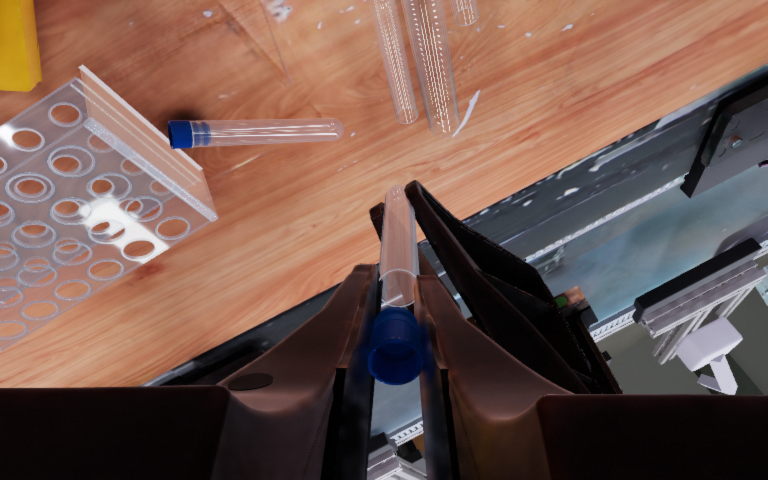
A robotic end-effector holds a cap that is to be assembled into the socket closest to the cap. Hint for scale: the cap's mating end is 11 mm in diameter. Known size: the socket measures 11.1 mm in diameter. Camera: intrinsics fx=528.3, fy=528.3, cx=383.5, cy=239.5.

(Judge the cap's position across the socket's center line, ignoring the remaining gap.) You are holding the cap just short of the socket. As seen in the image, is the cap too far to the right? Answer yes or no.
No
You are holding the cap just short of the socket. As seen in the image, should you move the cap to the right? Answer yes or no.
Yes
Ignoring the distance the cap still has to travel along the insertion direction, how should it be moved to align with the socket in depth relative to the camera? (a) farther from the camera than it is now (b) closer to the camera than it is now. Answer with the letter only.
b
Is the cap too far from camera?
Yes
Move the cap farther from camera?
No
